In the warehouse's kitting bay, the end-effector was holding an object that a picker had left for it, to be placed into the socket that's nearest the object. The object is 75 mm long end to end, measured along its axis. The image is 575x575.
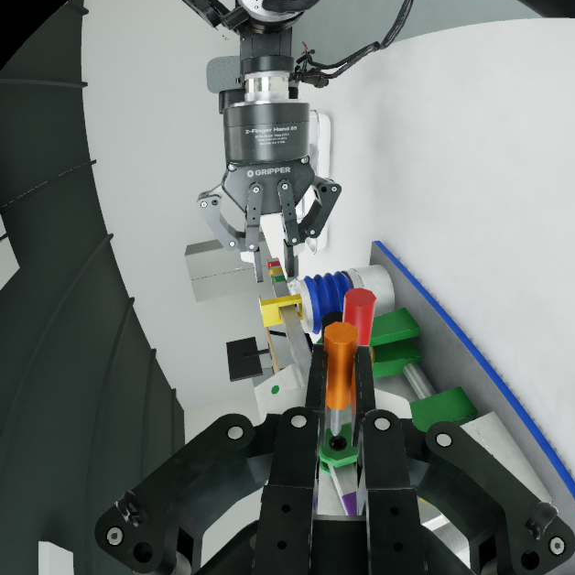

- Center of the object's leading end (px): (335, 433)
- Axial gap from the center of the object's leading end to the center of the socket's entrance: 0.0074 m
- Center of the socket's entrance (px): (337, 443)
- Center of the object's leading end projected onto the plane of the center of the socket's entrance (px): (335, 439)

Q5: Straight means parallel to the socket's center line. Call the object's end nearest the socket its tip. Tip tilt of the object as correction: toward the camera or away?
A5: As correction, the tip should be tilted 3° away from the camera.

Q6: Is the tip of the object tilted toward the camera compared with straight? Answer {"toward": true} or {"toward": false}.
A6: {"toward": true}

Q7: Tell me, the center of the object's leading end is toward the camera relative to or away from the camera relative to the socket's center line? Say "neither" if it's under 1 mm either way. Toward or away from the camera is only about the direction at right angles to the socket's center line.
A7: Away

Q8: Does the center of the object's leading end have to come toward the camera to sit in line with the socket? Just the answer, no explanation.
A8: Yes

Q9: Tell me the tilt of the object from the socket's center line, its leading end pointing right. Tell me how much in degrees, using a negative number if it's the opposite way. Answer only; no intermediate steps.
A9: 1

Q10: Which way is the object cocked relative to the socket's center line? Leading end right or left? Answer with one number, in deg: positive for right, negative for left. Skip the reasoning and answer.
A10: 1
